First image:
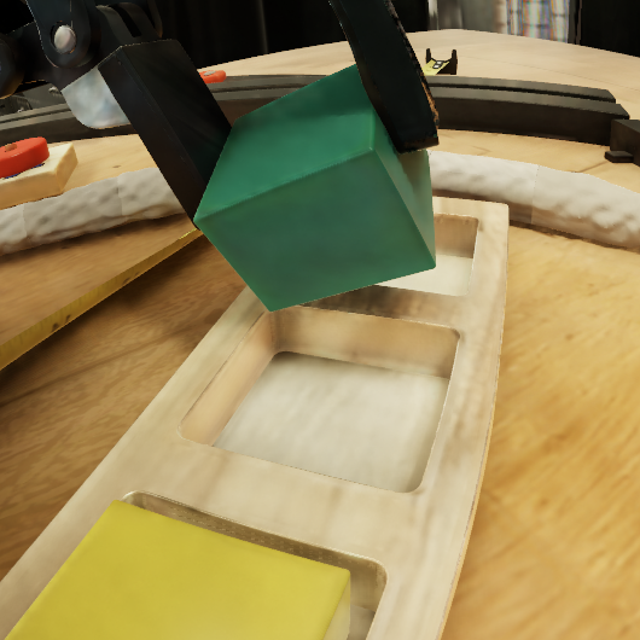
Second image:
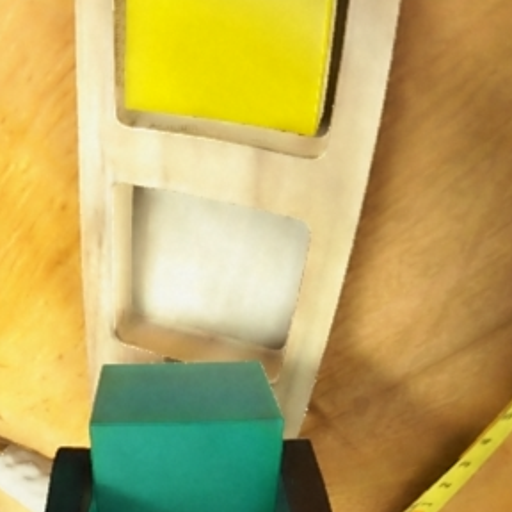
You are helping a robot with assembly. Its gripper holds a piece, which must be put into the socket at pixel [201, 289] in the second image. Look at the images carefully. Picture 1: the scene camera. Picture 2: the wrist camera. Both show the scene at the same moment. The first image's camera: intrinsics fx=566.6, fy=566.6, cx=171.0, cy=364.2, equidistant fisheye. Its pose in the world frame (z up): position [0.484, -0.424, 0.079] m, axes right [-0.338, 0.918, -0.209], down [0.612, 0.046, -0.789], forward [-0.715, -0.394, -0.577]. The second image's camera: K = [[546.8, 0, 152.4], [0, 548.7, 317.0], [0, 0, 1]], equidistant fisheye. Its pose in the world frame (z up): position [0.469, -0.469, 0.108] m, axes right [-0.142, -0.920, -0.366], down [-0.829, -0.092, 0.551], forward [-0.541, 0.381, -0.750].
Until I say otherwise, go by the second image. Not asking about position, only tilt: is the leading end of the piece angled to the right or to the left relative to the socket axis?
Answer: left

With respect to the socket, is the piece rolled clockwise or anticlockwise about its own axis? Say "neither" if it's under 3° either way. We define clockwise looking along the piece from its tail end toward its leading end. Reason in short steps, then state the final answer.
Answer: Across its leading end, its midline runs from (106, 435) to (257, 431)
Matched to the socket, that would run from (106, 427) to (256, 439)
So it's rolled about 7° anticlockwise
Answer: anticlockwise

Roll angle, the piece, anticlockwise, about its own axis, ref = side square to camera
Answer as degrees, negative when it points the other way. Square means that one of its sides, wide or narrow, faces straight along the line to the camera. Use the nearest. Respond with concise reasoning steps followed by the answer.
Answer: Across its leading end, its midline runs from (106, 435) to (257, 431)
Square to the camera, that would run from (107, 439) to (257, 427)
So it's rolled about 3° clockwise
Answer: -3

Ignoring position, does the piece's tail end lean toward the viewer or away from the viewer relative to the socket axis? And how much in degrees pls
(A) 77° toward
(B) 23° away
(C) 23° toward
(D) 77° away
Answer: C

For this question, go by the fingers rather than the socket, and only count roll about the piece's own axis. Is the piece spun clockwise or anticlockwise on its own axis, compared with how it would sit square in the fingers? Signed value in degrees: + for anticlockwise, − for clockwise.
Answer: -1

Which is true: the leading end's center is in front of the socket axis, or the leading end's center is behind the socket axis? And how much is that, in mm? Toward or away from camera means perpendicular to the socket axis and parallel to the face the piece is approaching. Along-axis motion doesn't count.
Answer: behind, 25.6 mm

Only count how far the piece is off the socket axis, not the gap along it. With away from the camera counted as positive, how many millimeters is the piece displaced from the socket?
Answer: 25.6 mm
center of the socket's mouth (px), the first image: (330, 378)
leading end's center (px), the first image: (355, 229)
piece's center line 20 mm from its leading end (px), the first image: (301, 146)
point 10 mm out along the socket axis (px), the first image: (327, 327)
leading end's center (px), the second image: (182, 434)
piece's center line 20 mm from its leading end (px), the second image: (186, 492)
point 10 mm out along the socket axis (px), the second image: (184, 317)
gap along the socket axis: 13.8 mm
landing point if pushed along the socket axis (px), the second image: (202, 391)
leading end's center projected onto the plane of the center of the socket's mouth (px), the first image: (358, 292)
